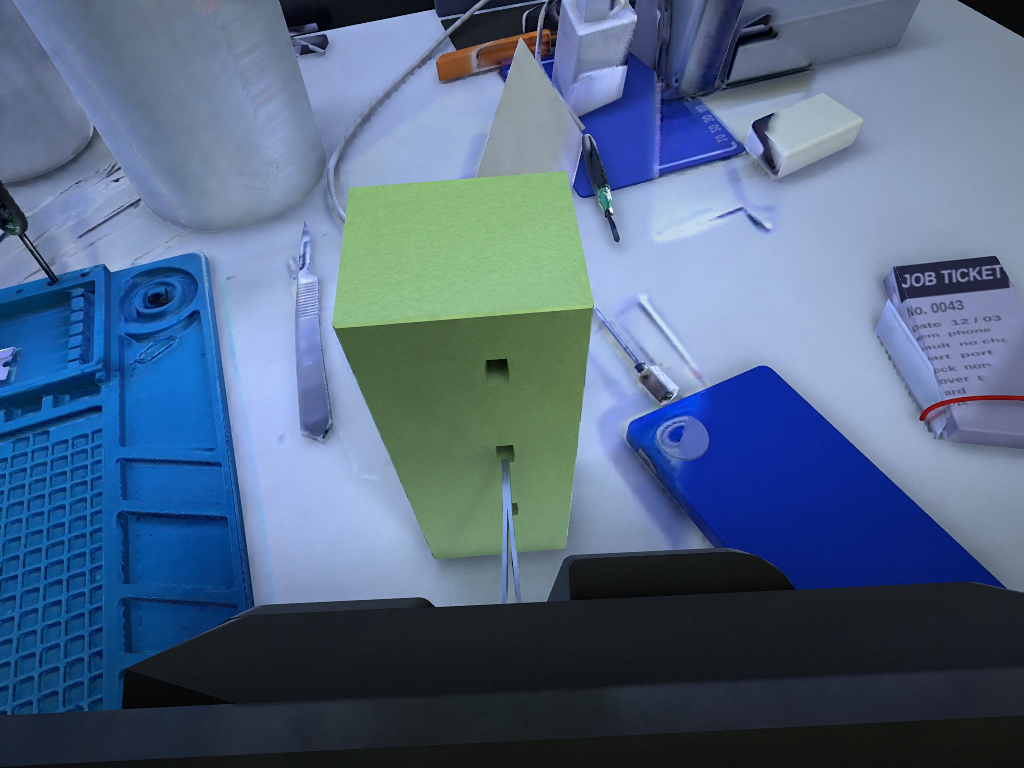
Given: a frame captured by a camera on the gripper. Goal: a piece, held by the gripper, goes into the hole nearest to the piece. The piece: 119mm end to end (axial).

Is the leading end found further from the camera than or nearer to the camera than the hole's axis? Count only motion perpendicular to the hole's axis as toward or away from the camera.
Nearer

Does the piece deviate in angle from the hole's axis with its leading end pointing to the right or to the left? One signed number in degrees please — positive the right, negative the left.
1

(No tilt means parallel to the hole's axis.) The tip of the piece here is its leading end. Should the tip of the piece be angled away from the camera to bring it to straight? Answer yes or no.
no

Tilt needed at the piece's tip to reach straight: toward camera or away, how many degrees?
Toward, 8°

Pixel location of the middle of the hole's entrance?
(504,454)

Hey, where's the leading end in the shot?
(505,461)

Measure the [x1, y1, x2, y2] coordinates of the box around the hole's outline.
[493, 444, 515, 463]

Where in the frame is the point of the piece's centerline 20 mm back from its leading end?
(508,530)

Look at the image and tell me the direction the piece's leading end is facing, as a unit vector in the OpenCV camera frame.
[-0.05, -0.74, 0.67]

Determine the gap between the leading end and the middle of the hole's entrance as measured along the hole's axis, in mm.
3

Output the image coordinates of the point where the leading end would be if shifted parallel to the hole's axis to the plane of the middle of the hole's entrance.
(504,451)

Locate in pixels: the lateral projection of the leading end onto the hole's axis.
(505,464)

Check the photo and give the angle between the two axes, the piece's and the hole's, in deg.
8
